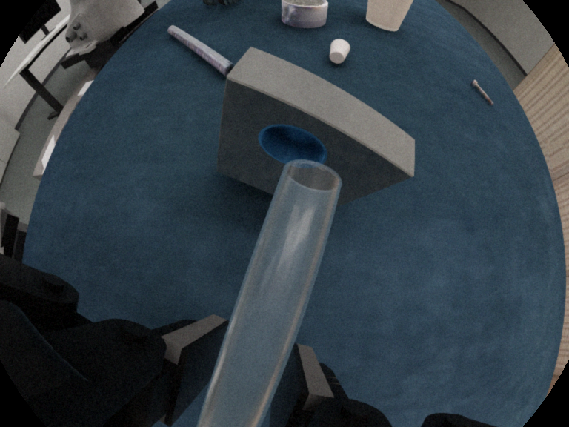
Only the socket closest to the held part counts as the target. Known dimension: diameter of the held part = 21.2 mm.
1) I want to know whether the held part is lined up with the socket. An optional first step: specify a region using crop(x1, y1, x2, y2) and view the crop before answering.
crop(170, 70, 500, 400)
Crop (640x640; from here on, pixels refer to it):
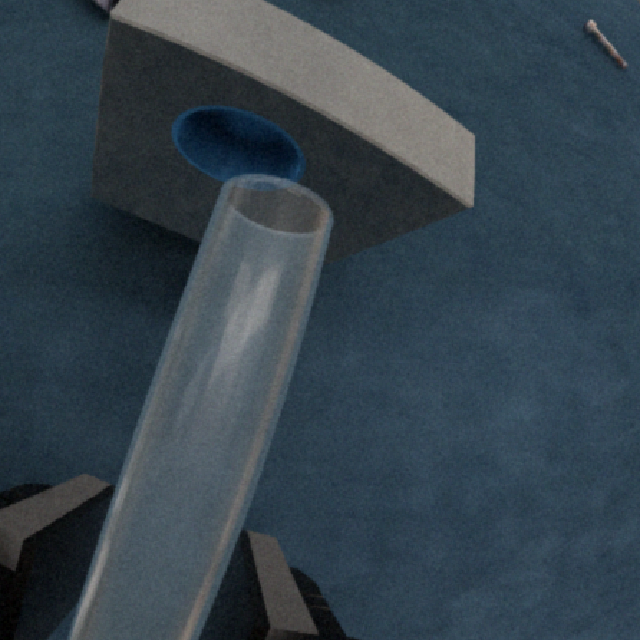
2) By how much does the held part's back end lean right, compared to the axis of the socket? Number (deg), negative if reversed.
0
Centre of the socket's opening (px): (237, 152)
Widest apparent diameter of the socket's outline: 129 px
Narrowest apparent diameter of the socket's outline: 69 px
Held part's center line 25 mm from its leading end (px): (235, 338)
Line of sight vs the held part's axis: 63 degrees
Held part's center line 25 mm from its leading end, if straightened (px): (235, 338)
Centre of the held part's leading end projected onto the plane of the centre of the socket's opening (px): (288, 167)
